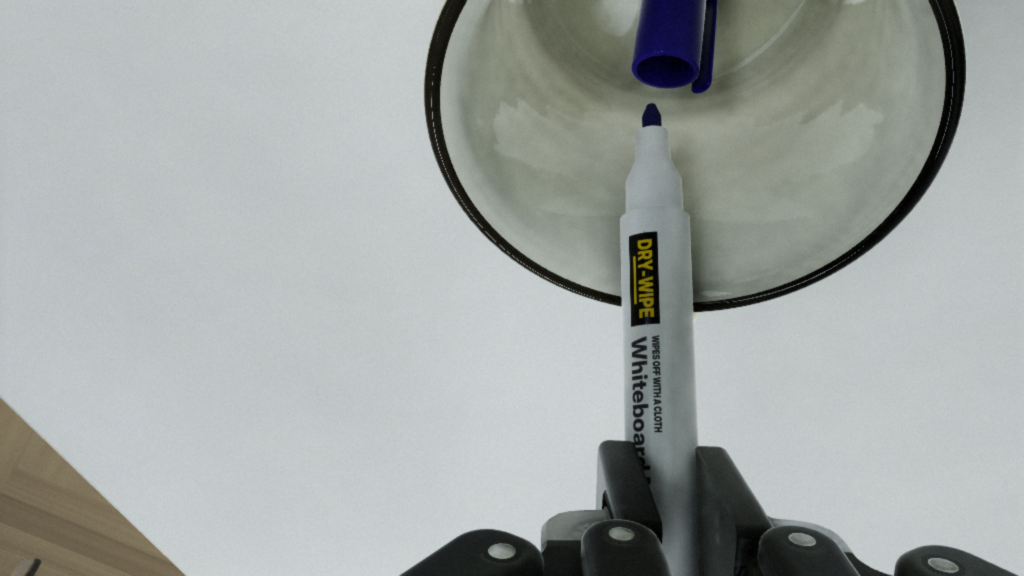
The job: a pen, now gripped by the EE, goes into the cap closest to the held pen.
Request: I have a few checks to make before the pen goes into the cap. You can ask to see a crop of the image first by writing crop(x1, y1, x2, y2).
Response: crop(510, 0, 750, 240)
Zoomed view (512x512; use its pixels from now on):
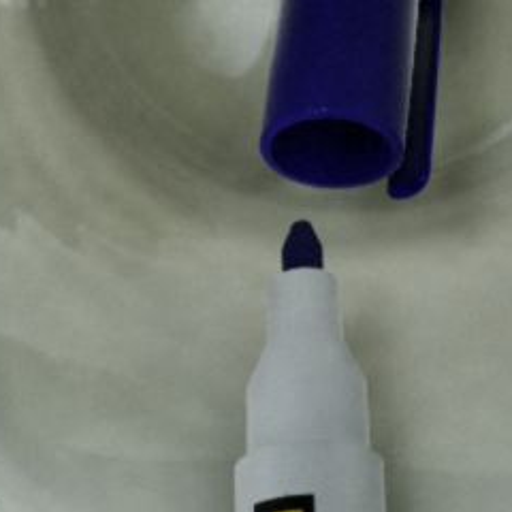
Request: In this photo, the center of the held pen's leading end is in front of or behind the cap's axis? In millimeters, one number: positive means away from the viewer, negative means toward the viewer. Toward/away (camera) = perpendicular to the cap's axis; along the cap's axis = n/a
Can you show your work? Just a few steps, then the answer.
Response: Leading end at [301, 220], cap at [330, 152]
Gap along the axis ≈ 8.4 mm
Pushed straight in, it lands at [309, 152]
Its miss has a component of 1.9 px away from the viewer
Scale that way ≈ 4.97 px/mm
Offset = 1.9 / 4.97 = 0.4 mm
Final answer: 0.4
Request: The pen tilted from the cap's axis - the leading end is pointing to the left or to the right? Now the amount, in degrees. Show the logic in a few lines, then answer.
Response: Leading end at [301, 220]
30 mm back along its center line: [309, 481]
If it were straight, that would be at [269, 478]
The difference has a component of 39.5 px to the right
At about 9.79 px/mm, that's 39.5 / 9.79 = 4.0 mm
Its tail end leans asin(4.0 / 30) = 8° that way, so its leading end points to the left
Final answer: left, 8°
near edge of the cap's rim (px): [335, 118]
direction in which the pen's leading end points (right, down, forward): [0.02, -0.96, 0.28]
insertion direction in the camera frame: [0.15, -0.95, 0.27]
